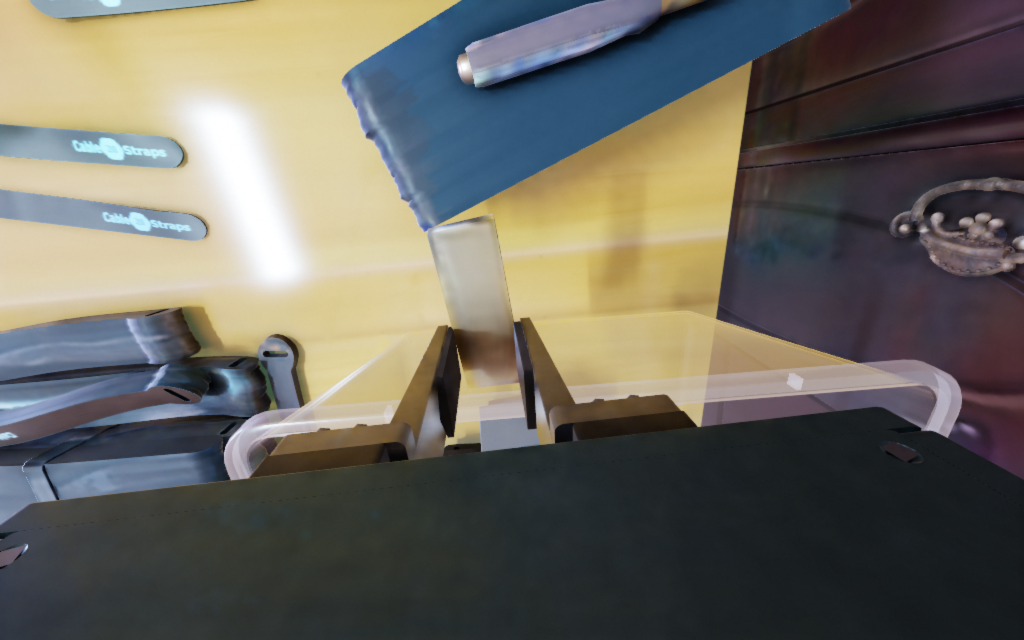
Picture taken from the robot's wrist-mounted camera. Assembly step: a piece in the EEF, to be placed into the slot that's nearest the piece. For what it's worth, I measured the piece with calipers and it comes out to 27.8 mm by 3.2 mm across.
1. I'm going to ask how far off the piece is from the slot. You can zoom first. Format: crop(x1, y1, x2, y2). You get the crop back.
crop(350, 170, 700, 520)
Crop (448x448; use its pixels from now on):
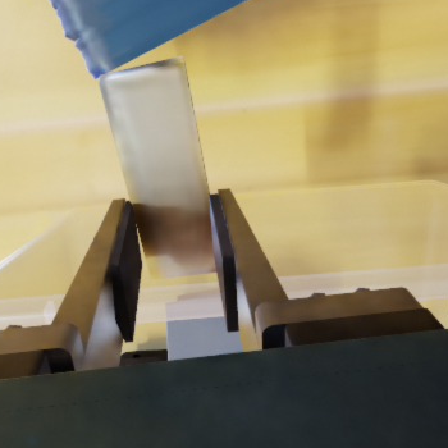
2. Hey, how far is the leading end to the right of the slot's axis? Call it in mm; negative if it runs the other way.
3.1
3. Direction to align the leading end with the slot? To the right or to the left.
Left
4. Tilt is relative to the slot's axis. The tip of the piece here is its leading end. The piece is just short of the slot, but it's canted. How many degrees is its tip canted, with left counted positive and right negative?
+5°
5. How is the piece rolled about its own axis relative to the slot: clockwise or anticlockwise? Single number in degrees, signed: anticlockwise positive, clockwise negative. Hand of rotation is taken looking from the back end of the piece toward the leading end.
0
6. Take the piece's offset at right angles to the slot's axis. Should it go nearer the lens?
Yes
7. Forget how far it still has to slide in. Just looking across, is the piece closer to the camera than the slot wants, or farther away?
farther away
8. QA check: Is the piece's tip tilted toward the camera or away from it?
The tip is tilted 4° toward the camera.
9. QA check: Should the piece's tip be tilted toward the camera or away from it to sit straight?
The tip should be tilted 4° away from the camera.
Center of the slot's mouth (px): (214, 362)
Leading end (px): (187, 274)
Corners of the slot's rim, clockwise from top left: (182, 360), (244, 349), (246, 365), (183, 376)
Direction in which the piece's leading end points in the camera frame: [0.11, 0.74, 0.66]
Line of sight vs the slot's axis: 23 degrees
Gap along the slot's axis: 78.3 mm
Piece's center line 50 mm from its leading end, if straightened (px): (154, 184)
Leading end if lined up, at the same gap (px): (182, 282)
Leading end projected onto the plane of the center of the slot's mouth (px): (217, 355)
